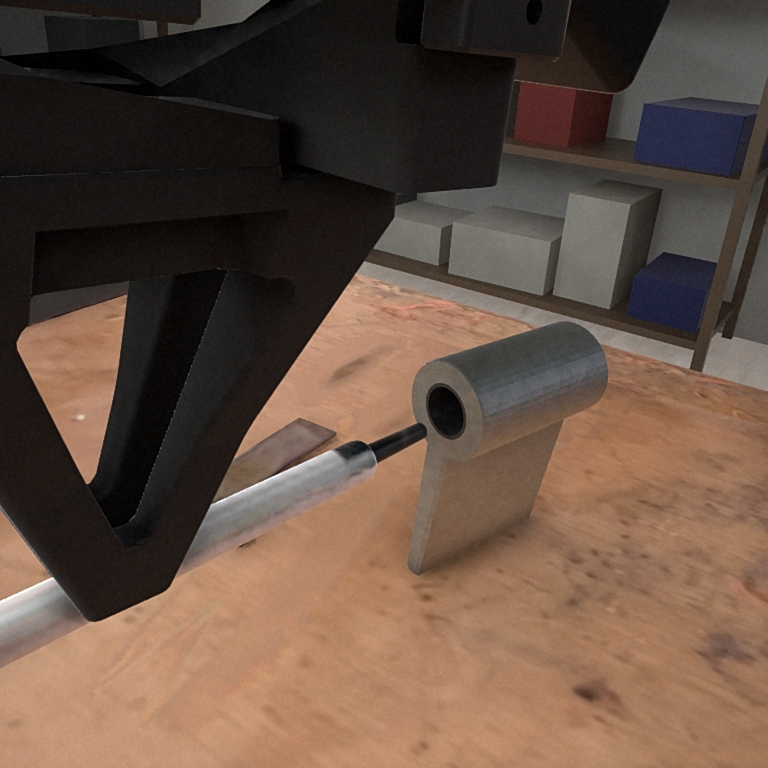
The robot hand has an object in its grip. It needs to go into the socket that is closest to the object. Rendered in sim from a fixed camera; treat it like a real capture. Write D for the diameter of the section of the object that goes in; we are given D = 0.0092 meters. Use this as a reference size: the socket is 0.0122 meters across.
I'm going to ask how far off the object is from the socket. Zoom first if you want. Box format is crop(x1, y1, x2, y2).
crop(310, 310, 490, 490)
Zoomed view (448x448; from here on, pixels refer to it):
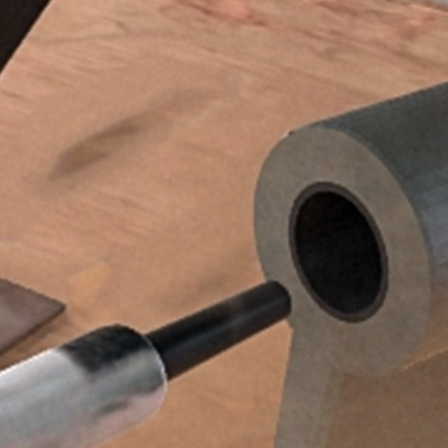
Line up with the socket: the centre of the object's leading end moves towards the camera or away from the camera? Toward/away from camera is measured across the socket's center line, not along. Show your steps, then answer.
Leading end at x=280, y=297, socket at x=337, y=252
Gap along the axis ≈ 6.8 mm
Pushed straight in, it lands at x=333, y=277
Its miss has a component of 12.0 px away from the camera
Scale that way ≈ 6.56 px/mm
Offset = 12.0 / 6.56 = 1.8 mm
Answer: Towards
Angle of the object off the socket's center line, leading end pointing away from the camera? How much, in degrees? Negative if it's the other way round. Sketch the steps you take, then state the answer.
If it were straight, the object would be seen about 53° from end-on
It's seen about 50° from end-on
Its tail end leans 53 - 50 = 3° towards the camera, so its leading end points away from the camera
Answer: +3
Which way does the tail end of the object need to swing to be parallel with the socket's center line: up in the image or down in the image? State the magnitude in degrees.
4 degrees up
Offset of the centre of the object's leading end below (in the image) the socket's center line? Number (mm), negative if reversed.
+2.2
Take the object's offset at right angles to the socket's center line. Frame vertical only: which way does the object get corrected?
Toward the top
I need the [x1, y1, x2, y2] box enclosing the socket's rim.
[294, 191, 382, 314]
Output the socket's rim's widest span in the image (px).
128
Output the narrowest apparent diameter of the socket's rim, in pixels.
80
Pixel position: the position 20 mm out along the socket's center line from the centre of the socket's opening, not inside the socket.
x=173, y=312
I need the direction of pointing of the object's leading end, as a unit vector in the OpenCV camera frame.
[0.72, -0.30, 0.63]
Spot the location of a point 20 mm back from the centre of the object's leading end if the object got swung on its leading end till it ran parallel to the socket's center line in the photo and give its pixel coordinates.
x=110, y=361
